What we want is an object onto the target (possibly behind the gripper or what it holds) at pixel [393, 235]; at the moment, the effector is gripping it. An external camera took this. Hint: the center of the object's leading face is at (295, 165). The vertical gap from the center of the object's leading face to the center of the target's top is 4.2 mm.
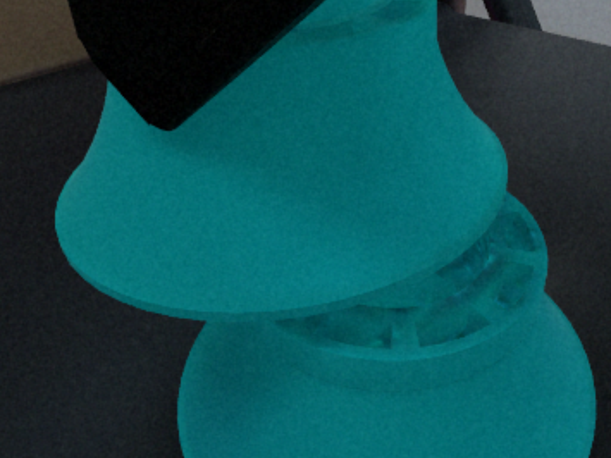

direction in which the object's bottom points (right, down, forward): [0.01, 0.89, 0.46]
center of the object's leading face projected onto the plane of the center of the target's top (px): (297, 188)
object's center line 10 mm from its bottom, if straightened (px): (291, 105)
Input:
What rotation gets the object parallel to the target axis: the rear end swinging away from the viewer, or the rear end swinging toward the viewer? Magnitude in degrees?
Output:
1.5° toward
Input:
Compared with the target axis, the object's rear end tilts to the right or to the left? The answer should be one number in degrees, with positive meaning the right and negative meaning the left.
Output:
-2.5
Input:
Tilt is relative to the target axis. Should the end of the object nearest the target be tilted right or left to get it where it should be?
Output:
left
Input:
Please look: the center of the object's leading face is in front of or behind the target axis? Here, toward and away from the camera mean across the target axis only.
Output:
behind
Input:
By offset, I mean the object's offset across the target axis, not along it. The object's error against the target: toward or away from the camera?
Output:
Away
